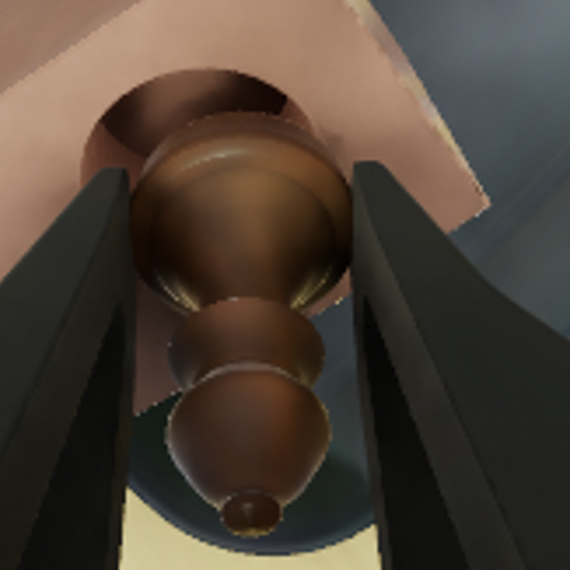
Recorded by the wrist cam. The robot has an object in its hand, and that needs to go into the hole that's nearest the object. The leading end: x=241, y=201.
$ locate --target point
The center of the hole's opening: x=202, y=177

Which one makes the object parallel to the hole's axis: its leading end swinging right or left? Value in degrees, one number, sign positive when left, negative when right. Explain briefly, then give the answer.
Leading end at x=241, y=201
30 mm back along its center line: x=246, y=367
If it were straight, that would be at x=272, y=369
The difference has a component of 25.7 px left
At about 11.02 px/mm, that's 25.7 / 11.02 = 2.3 mm
Its tail end leans asin(2.3 / 30) = 4° that way, so its leading end points right
Final answer: 4

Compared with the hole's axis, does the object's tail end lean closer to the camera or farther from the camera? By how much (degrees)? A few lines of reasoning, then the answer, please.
If it were straight, the object would be seen about 32° from end-on
It's seen about 31° from end-on
Its tail end leans 32 - 31 = 1° closer to the camera, so its leading end points farther from the camera
Final answer: Closer, 1 deg

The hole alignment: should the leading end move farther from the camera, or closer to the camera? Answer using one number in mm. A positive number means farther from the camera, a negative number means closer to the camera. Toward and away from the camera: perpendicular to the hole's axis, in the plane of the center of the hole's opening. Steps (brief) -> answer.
Leading end at x=241, y=201, hole at x=202, y=177
Gap along the axis ≈ 3.2 mm
Pushed straight in, it lands at x=238, y=186
Its miss has a component of 14.4 px farther from the camera
Scale that way ≈ 7.22 px/mm
Offset = 14.4 / 7.22 = 2.0 mm
Final answer: -2.0
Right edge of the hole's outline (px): x=323, y=158
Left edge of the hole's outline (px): x=82, y=194
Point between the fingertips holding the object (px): x=242, y=207
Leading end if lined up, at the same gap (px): x=204, y=191
